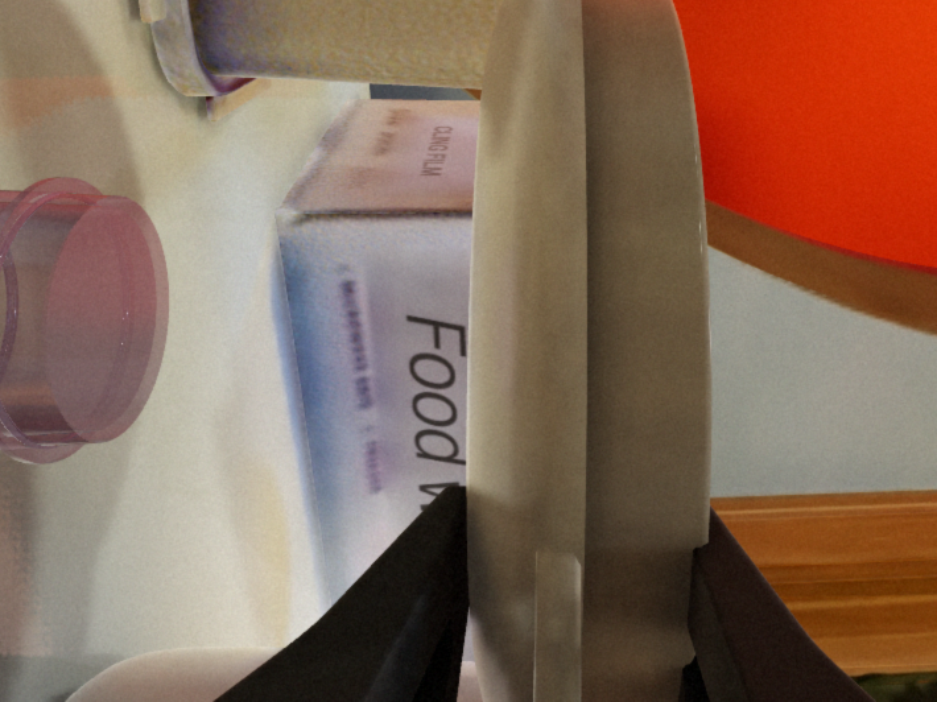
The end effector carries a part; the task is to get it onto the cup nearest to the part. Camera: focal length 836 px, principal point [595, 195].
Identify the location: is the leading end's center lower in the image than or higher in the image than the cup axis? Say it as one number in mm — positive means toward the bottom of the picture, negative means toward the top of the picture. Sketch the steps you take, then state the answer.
Leading end at [488, 336], cup at [116, 316]
Gap along the axis ≈ 60.8 mm
Pushed straight on, it lands at [125, 340]
Its miss has a component of 24.1 px toward the bottom of the picture
Scale that way ≈ 6.09 px/mm
Offset = 24.1 / 6.09 = 4.0 mm
Final answer: 4.0
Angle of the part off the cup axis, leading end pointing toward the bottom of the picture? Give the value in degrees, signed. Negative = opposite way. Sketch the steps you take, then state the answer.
Leading end at [488, 336]
20 mm back along its center line: [603, 336]
If it were straight, that would be at [603, 334]
The difference has a component of 1.4 px toward the bottom of the picture
At about 5.77 px/mm, that's 1.4 / 5.77 = 0.2 mm
Its rear end leans asin(0.2 / 20) = 1° that way, so its leading end points toward the top of the picture
Final answer: -1
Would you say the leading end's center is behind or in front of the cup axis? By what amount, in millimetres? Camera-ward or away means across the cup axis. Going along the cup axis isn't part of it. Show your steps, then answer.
Leading end at [488, 336], cup at [116, 316]
Gap along the axis ≈ 60.8 mm
Pushed straight on, it lands at [125, 340]
Its miss has a component of 10.3 px away from the viewer
Scale that way ≈ 2.92 px/mm
Offset = 10.3 / 2.92 = 3.5 mm
Final answer: 3.5 mm behind
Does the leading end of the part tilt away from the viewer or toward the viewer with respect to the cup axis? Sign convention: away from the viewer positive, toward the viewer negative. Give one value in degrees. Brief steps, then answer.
If it were straight, the part would be seen about 87° from end-on
It's seen about 87° from end-on
Its rear end leans 87 - 87 = 0°
Final answer: 0
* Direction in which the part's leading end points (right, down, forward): [-1.00, -0.01, -0.08]
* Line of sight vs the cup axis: 65 degrees
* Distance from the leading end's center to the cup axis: 5.3 mm
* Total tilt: 1 degree
